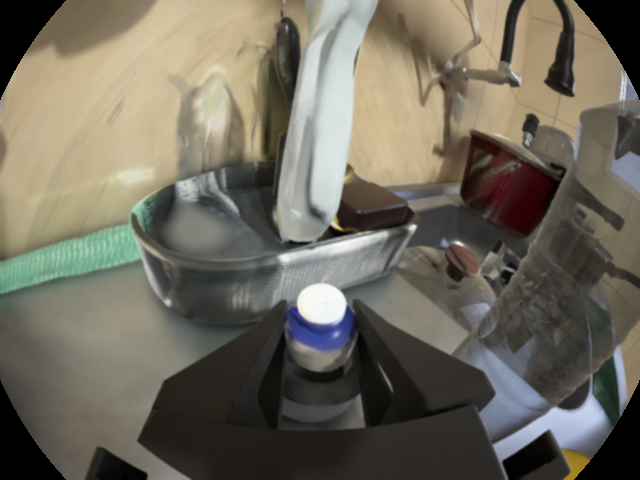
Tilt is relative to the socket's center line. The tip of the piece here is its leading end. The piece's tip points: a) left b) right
b

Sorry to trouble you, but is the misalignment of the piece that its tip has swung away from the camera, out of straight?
Yes

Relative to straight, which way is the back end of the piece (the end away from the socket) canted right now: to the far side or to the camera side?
Camera side
